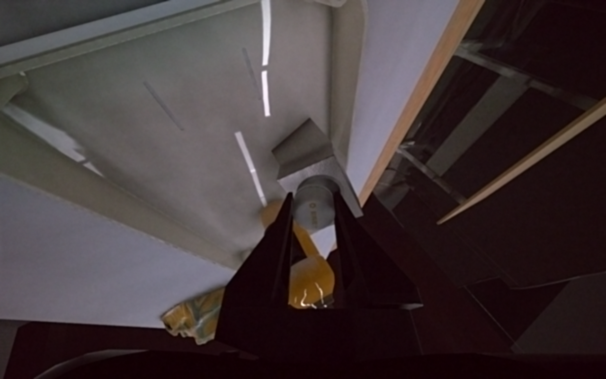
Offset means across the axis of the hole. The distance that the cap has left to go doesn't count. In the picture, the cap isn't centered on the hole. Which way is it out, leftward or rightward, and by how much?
Leftward, 6 mm
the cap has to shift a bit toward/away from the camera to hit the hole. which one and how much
away, 8 mm
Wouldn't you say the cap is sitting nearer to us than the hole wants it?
Yes
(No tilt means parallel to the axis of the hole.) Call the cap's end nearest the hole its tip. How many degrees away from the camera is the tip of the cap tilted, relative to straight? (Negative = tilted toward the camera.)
6°
